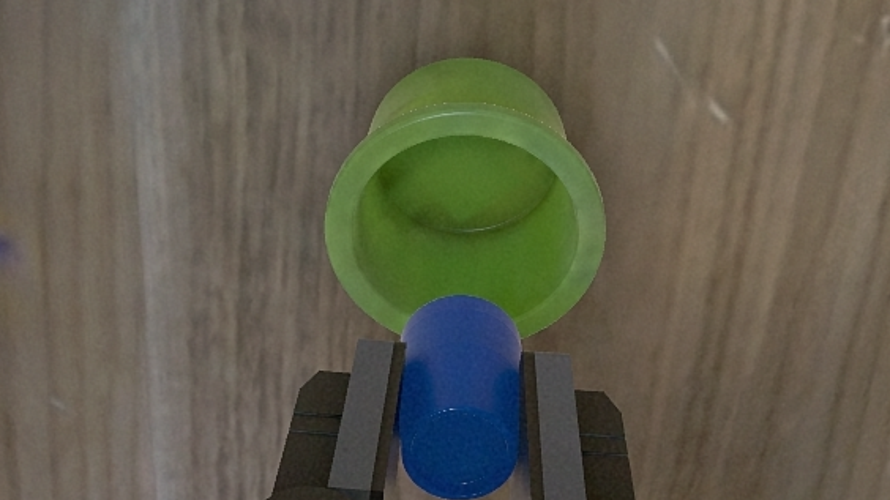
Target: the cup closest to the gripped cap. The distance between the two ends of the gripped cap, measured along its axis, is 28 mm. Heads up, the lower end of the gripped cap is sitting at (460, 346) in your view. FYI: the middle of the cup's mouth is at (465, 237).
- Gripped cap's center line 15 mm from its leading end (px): (459, 402)
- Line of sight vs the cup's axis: 32.0°
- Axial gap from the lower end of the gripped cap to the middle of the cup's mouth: 45.4 mm
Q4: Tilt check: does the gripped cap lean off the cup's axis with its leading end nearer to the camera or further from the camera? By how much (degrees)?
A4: 4.7° further
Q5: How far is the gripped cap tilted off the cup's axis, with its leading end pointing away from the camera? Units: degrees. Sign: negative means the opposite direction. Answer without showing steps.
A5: 4.7
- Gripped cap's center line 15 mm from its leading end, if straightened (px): (459, 408)
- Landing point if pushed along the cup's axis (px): (464, 196)
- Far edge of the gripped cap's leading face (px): (459, 396)
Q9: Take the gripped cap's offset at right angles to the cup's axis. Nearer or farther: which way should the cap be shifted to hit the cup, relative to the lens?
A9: Farther
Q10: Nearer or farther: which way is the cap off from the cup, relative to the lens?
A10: Nearer
